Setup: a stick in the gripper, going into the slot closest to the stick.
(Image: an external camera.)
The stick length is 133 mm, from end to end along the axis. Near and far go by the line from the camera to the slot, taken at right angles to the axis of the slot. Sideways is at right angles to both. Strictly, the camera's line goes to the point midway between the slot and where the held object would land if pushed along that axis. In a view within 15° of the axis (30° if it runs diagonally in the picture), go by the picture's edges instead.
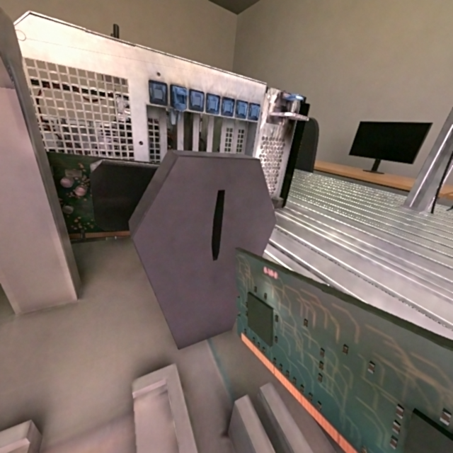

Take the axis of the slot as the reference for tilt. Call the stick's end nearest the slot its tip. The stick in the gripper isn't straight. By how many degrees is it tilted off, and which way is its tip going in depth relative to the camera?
9°, tip away from the camera

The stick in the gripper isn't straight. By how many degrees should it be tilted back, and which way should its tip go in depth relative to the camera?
9°, tip toward the camera

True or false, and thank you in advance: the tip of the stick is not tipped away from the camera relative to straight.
False

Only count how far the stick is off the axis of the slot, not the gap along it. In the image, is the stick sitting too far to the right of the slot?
No

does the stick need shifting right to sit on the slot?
yes

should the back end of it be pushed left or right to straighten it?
left

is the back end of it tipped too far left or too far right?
right

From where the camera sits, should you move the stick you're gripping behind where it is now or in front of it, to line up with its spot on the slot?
In front

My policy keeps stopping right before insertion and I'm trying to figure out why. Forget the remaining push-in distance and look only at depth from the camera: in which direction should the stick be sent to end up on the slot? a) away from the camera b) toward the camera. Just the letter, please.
b
